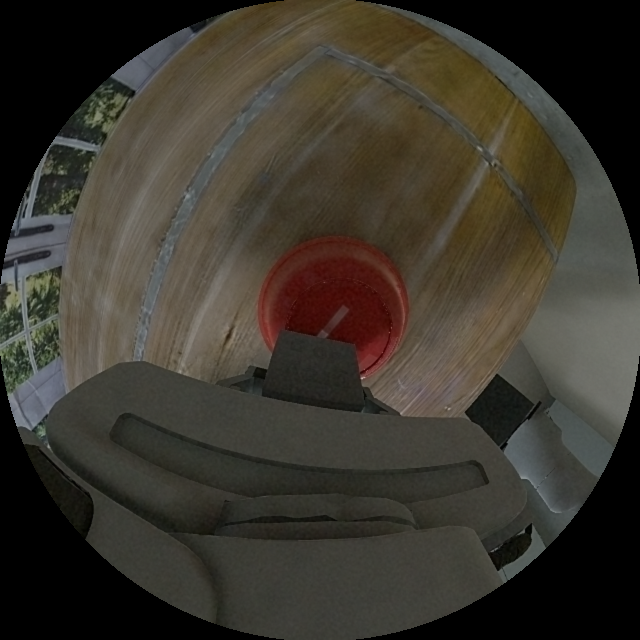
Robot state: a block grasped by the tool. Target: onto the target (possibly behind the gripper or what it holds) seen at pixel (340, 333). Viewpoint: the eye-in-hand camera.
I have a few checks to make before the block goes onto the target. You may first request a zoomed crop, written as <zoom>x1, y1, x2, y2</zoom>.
<zoom>170, 230, 390, 450</zoom>
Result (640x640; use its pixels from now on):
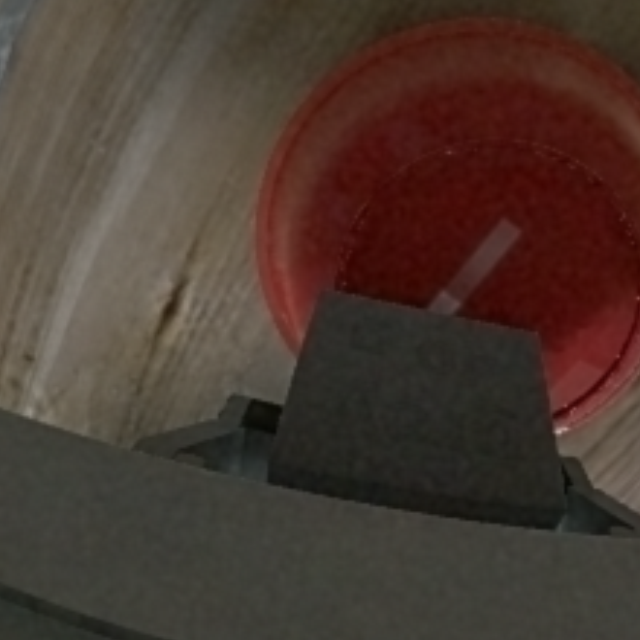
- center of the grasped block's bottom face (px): [407, 391]
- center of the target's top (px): [494, 300]
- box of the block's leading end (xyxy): [296, 286, 539, 472]
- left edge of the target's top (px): [372, 311]
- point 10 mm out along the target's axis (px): [498, 313]
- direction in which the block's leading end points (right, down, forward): [0.02, -0.52, 0.85]
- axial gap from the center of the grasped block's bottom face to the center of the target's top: 23.0 mm
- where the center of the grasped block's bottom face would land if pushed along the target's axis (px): [410, 353]

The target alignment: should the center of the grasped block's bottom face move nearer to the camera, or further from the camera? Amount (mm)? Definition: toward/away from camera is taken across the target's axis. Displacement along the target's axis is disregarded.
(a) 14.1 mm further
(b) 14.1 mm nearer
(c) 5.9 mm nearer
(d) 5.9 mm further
b

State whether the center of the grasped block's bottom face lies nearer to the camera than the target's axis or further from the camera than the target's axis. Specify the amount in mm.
14.1 mm further

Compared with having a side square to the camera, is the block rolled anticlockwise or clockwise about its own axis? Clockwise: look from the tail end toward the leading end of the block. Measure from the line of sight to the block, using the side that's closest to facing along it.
clockwise

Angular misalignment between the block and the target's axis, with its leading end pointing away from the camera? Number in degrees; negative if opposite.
-14.3

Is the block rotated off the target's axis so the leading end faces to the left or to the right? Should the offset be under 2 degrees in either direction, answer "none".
right
